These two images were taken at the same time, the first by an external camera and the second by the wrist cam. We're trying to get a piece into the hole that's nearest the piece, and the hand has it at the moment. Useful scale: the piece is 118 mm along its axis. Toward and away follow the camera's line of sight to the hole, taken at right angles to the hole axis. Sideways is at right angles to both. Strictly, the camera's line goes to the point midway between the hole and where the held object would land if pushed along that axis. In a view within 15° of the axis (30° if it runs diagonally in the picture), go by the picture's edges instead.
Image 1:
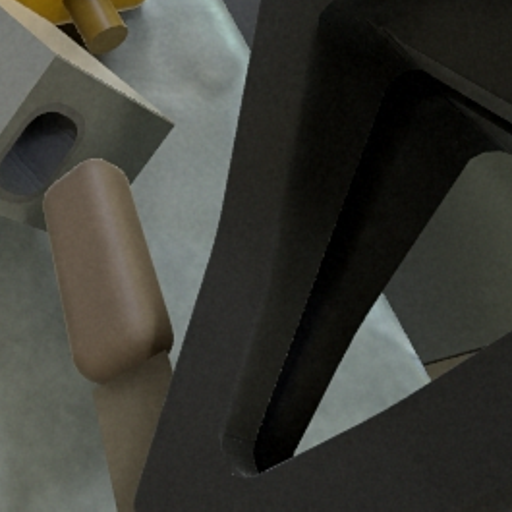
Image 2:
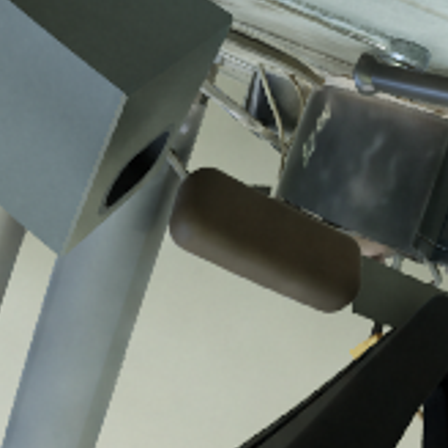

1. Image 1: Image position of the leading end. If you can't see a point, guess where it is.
(81, 177)
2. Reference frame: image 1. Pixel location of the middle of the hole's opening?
(37, 154)
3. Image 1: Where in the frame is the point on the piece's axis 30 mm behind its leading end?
(123, 351)
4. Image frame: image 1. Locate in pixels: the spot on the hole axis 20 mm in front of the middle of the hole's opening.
(106, 228)
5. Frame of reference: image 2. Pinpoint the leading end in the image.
(178, 197)
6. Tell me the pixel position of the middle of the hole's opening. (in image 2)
(137, 169)
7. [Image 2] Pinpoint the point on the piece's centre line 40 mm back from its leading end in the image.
(386, 294)
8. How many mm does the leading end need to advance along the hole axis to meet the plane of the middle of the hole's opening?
8.4 mm
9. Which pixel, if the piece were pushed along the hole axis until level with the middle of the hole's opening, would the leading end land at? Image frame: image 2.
(135, 165)
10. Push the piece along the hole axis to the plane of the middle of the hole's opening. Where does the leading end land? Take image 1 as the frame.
(53, 149)
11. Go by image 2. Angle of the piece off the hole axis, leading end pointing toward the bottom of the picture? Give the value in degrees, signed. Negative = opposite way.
9
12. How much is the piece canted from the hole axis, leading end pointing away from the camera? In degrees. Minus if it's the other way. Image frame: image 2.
-22
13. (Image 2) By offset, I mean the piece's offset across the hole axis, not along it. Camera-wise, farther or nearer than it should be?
Nearer
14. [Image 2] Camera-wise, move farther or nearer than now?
Farther
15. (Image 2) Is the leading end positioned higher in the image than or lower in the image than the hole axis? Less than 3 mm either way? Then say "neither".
neither
